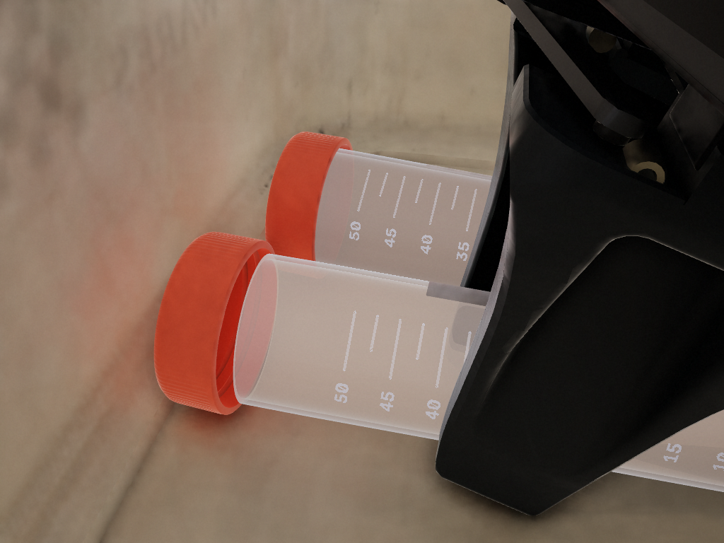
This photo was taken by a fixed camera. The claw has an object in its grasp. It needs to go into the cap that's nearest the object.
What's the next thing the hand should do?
Swing the object's back end 2° down in the image and 3° closer to the camera, pivoting on its leading end. Then slide it straight in.
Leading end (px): [257, 328]
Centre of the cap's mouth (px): [248, 327]
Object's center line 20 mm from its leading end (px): [356, 346]
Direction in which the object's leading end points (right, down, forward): [-0.98, -0.17, 0.12]
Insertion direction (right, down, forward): [-0.96, -0.19, 0.18]
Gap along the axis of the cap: 2 mm
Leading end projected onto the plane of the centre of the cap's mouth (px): [249, 326]
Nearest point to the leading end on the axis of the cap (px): [257, 329]
